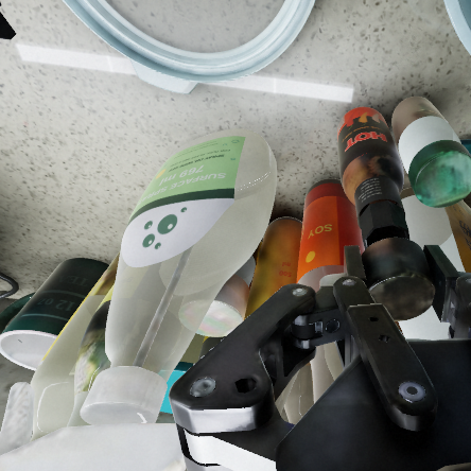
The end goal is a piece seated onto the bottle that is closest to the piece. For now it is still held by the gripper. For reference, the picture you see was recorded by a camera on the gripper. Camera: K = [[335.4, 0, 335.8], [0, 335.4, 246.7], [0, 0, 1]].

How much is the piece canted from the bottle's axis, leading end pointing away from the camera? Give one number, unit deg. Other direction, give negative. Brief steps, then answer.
If it were straight, the piece would be seen about 46° from end-on
It's seen about 44° from end-on
Its tail end leans 46 - 44 = 2° nearer to the camera, so its leading end points further from the camera
Final answer: 2

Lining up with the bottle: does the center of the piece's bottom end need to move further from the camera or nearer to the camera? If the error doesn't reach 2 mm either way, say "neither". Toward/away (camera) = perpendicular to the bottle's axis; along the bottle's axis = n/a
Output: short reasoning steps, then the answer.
Leading end at (391, 262), bottle at (386, 242)
Gap along the axis ≈ 23.4 mm
Pushed straight on, it lands at (385, 233)
Its miss has a component of 9.1 px nearer to the camera
Scale that way ≈ 1.31 px/mm
Offset = 9.1 / 1.31 = 6.9 mm
Final answer: further

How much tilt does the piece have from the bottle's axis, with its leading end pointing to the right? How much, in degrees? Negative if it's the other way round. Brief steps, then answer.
Leading end at (391, 262)
20 mm back along its center line: (397, 292)
If it were straight, that would be at (398, 293)
The difference has a component of 0.1 px to the left
At about 2.18 px/mm, that's 0.1 / 2.18 = 0.0 mm
Its tail end leans asin(0.0 / 20) = 0° that way
Final answer: 0

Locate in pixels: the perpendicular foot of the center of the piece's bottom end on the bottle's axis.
(393, 271)

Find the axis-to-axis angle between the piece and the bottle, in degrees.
2°
